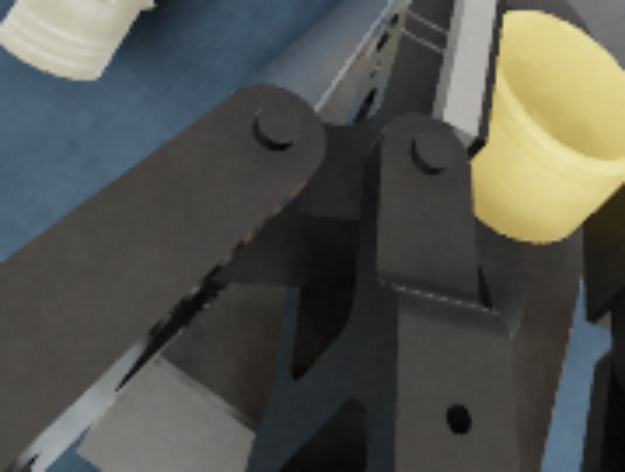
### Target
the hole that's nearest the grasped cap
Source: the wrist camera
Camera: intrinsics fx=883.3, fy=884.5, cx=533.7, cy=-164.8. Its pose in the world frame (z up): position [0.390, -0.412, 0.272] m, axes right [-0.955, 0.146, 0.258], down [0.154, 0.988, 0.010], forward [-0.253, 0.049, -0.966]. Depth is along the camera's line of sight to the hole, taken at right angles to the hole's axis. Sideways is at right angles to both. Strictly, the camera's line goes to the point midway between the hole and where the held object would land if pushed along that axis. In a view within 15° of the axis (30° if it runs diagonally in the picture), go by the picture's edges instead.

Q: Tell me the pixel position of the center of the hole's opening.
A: (448, 260)
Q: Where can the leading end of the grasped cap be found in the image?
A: (505, 159)
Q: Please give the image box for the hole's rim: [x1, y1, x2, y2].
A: [363, 173, 526, 360]
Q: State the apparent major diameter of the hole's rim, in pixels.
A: 198
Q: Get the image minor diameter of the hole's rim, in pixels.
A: 150
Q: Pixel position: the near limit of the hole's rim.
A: (390, 320)
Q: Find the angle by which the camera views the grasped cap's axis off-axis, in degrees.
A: 51.3
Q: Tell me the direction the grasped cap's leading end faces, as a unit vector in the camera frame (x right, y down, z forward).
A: [-0.55, 0.75, 0.38]
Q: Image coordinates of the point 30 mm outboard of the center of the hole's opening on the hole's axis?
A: (548, 159)
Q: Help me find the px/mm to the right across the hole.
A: 6.3
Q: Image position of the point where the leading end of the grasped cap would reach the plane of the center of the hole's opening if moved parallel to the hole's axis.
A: (444, 222)
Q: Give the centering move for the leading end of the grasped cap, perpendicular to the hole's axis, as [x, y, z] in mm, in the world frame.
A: [0.9, 3.8, 5.3]
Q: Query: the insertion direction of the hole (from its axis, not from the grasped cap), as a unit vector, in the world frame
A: [0.53, 0.65, -0.55]
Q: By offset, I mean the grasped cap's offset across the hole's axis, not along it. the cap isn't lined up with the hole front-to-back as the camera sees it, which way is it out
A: back, away from the camera
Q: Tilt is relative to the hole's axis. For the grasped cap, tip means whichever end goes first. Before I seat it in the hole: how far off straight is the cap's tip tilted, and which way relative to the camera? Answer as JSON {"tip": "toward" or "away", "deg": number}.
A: {"tip": "toward", "deg": 3.2}
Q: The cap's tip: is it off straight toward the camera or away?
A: Toward, by 3.2°.
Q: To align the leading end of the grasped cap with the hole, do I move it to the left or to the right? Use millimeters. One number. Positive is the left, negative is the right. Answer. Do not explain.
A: -5
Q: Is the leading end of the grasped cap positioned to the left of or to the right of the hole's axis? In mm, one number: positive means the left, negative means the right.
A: +5
